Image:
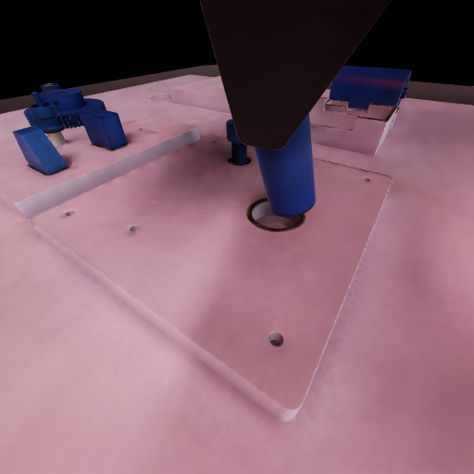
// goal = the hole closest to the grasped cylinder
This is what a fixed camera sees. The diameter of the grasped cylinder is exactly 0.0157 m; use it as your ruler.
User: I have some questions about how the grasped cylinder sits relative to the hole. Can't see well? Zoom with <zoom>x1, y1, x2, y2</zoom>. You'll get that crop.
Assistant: <zoom>190, 110, 360, 280</zoom>
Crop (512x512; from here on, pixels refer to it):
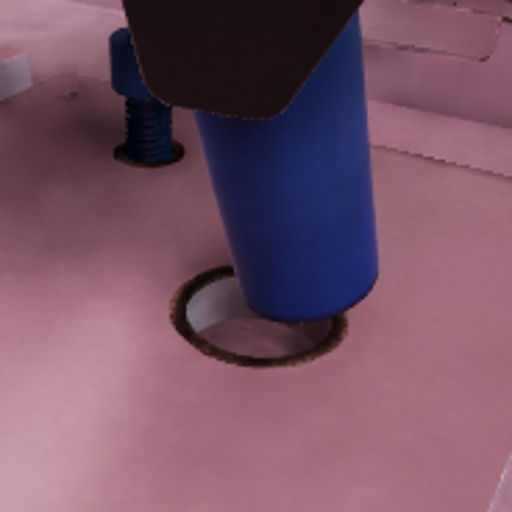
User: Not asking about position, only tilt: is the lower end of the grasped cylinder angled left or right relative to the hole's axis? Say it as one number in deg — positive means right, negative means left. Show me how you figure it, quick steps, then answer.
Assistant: Lower end at [307, 277]
20 mm back along its center line: [280, 118]
If it were straight, that would be at [336, 101]
The difference has a component of 53.4 px left
At about 10.67 px/mm, that's 53.4 / 10.67 = 5.0 mm
Its tail end leans asin(5.0 / 20) = 14° that way, so its lower end points right
=> 14
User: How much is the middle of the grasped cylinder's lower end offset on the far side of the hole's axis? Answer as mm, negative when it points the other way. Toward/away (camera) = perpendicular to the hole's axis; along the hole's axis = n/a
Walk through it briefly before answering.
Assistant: Lower end at [307, 277], hole at [258, 311]
Gap along the axis ≈ 8.6 mm
Pushed straight in, it lands at [298, 337]
Its miss has a component of 20.9 px to the near side
Scale that way ≈ 4.81 px/mm
Offset = 20.9 / 4.81 = 4.3 mm
=> -4.3
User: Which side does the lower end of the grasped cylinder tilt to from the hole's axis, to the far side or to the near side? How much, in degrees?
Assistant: 9 deg to the far side
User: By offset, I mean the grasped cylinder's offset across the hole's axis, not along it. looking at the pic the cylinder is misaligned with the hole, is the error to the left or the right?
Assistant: to the right
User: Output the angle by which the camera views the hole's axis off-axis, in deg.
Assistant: 54
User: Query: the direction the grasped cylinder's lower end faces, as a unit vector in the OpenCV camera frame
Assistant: [0.29, 0.65, 0.70]
